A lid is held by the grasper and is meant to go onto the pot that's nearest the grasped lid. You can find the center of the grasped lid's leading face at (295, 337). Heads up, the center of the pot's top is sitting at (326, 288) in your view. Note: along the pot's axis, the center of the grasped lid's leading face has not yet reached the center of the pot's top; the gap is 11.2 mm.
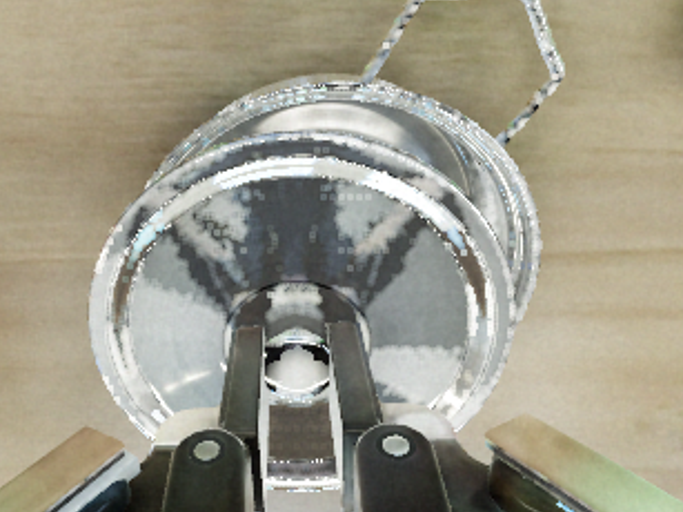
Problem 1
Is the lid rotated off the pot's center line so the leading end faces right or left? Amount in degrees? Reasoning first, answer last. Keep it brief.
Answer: Leading end at (295, 337)
10 mm back along its center line: (296, 362)
If it were straight, that would be at (296, 366)
The difference has a component of 0.6 px right
At about 4.47 px/mm, that's 0.6 / 4.47 = 0.1 mm
Its back end leans asin(0.1 / 10) = 1° that way, so its leading end points left
Answer: Left, 1 degree
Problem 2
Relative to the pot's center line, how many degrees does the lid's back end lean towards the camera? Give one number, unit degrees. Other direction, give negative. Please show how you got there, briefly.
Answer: If it were straight, the lid would be seen about 41° from end-on
It's seen about 34° from end-on
Its back end leans 41 - 34 = 7° towards the camera, so its leading end points away from the camera
Answer: +7
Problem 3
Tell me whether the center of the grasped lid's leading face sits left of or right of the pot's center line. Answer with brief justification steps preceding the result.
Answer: Leading end at (295, 337), pot at (326, 288)
Gap along the axis ≈ 11.2 mm
Pushed straight on, it lands at (295, 309)
Its miss has a component of 32.0 px left
Scale that way ≈ 4.01 px/mm
Offset = 32.0 / 4.01 = 8.0 mm
Answer: Left
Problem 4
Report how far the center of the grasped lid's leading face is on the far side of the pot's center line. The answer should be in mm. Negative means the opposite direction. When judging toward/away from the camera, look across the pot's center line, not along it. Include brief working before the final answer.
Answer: Leading end at (295, 337), pot at (326, 288)
Gap along the axis ≈ 11.2 mm
Pushed straight on, it lands at (295, 309)
Its miss has a component of 19.2 px away from the camera
Scale that way ≈ 3.19 px/mm
Offset = 19.2 / 3.19 = 6.0 mm
Answer: +6.0
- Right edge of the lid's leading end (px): (511, 326)
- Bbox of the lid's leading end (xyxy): [90, 128, 512, 484]
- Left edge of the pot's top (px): (129, 299)
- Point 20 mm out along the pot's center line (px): (331, 341)
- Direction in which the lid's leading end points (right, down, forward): [0.06, -0.48, 0.87]
